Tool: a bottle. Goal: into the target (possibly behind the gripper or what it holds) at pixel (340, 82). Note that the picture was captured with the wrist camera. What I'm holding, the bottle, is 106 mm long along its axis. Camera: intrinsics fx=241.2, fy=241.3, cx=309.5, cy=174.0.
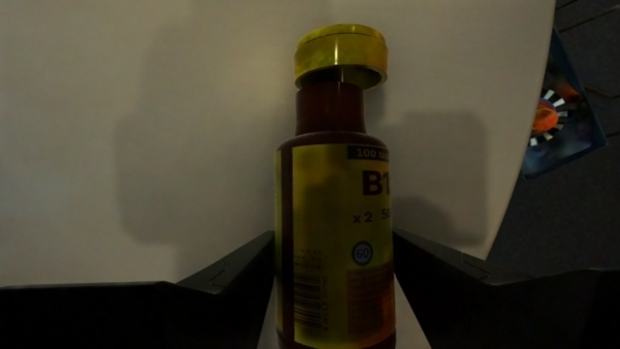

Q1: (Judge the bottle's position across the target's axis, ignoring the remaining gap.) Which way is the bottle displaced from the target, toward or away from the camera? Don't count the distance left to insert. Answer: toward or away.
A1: away
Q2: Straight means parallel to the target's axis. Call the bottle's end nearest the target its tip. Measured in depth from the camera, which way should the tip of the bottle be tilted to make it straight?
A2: Toward the camera
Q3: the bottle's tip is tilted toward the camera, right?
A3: no
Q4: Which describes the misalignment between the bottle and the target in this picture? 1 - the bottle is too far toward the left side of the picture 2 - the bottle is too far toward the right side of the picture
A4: 1
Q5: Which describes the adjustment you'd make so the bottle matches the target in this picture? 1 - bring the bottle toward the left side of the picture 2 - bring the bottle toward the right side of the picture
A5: 2
